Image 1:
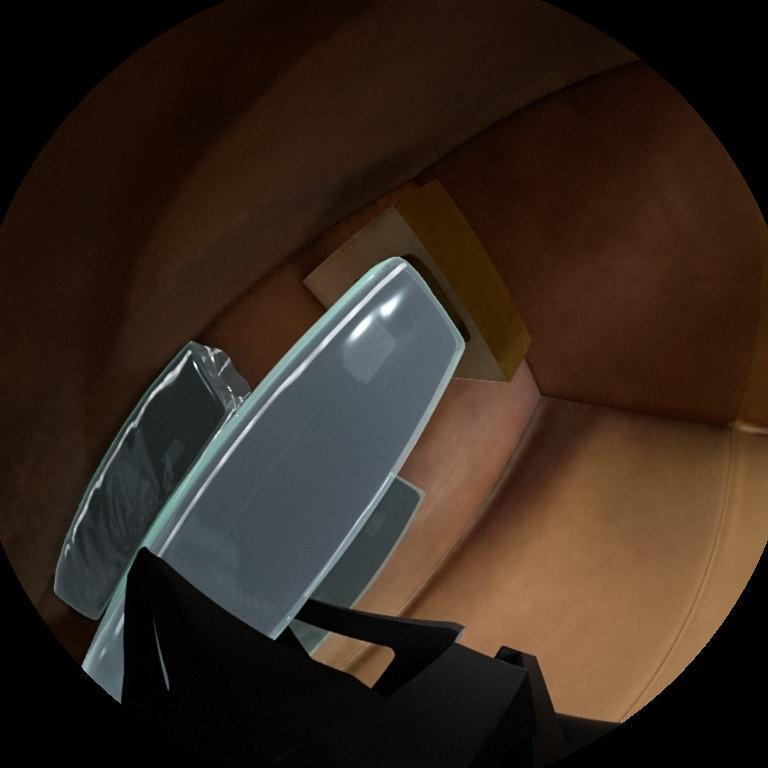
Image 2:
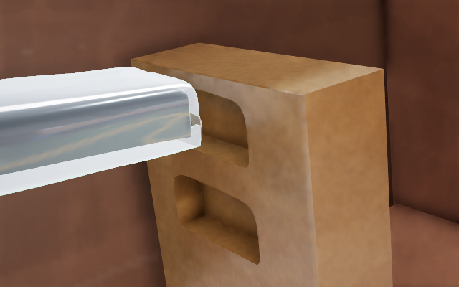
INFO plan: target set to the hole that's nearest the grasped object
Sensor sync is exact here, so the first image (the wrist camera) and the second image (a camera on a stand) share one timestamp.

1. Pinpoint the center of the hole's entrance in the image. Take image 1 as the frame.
x=431, y=302
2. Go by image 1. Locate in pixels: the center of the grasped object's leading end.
x=423, y=308
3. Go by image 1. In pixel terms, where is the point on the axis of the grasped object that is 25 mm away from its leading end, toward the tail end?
x=390, y=349
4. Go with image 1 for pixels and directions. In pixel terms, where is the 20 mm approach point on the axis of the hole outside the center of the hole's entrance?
x=407, y=329
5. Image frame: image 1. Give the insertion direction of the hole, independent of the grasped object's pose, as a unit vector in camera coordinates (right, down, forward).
[0.61, -0.73, 0.31]
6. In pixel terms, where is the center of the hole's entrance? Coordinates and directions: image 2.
x=201, y=121
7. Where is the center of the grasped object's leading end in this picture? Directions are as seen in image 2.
x=157, y=102
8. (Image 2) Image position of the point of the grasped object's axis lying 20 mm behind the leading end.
x=106, y=113
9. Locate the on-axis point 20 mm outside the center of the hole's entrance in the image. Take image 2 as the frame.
x=153, y=137
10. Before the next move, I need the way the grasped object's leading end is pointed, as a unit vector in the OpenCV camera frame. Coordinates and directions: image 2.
[0.79, -0.21, 0.58]
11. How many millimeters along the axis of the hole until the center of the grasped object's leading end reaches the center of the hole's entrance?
14 mm
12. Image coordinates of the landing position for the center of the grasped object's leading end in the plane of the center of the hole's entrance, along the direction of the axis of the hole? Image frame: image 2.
x=189, y=93
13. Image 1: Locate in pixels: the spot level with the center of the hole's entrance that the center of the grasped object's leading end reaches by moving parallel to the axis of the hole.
x=439, y=290
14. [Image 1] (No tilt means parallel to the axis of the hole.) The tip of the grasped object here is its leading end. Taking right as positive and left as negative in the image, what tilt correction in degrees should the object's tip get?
3°
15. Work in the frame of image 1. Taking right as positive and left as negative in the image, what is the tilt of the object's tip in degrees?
-3°
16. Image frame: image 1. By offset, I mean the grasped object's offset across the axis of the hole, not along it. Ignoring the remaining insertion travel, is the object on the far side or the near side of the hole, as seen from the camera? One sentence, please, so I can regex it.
It is on the near side.
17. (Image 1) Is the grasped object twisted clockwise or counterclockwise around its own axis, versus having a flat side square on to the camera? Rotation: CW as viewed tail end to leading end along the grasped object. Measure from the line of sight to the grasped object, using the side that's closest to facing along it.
Clockwise
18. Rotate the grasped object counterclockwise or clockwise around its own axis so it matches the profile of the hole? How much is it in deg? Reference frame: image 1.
0°
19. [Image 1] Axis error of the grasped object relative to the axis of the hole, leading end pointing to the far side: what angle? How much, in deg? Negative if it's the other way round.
+3
